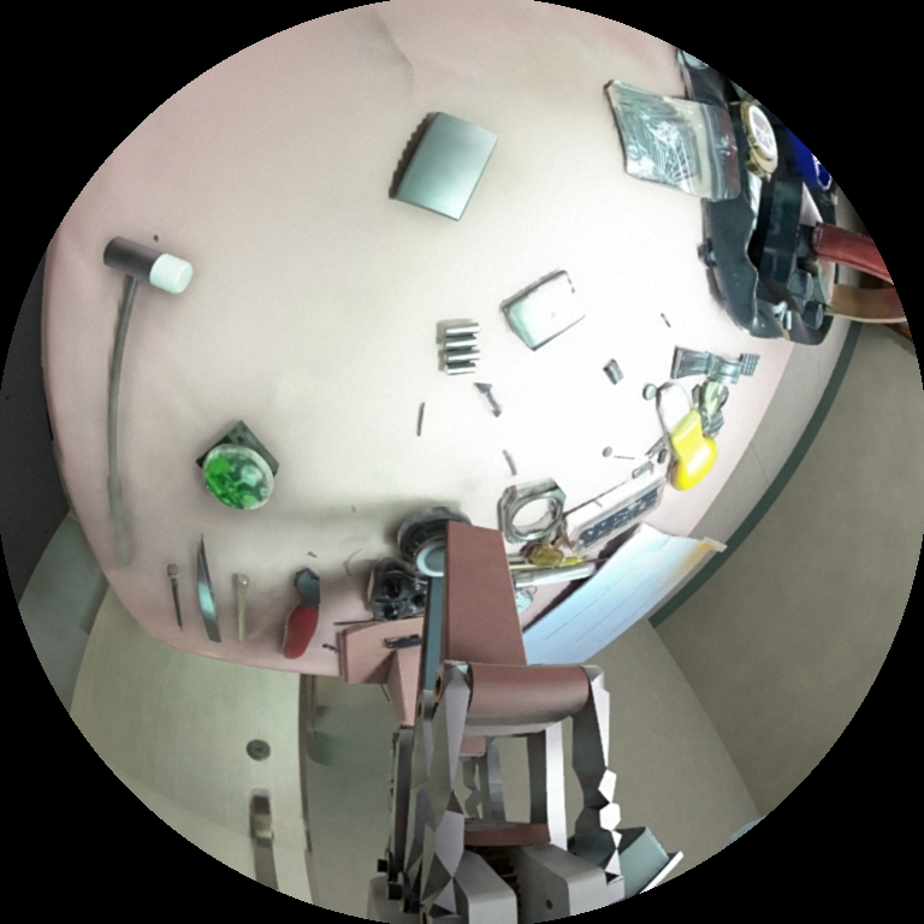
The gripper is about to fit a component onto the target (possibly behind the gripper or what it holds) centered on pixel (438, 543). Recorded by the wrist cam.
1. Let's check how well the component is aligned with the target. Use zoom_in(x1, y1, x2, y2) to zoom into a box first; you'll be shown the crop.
zoom_in(350, 470, 490, 610)
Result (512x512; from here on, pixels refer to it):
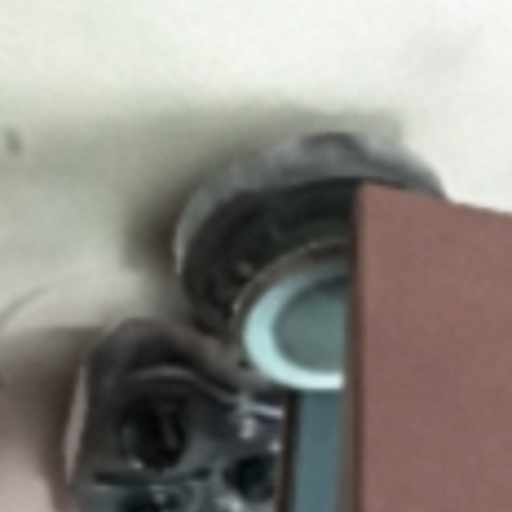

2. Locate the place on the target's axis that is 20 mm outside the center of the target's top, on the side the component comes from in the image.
[367, 406]

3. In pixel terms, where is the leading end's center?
[340, 307]

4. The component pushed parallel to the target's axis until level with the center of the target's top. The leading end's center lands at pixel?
[321, 244]

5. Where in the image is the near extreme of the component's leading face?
[319, 236]

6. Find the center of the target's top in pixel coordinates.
[324, 267]

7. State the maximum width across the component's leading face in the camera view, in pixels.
217 px

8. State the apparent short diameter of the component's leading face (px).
137 px

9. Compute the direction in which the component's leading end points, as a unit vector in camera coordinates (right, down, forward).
[-0.24, -0.55, 0.80]

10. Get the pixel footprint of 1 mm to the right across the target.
8.6

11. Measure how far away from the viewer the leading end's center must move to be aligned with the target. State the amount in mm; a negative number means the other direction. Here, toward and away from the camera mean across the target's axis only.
+4.2

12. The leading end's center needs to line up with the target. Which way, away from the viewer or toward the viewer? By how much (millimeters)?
Away, 4.2 mm
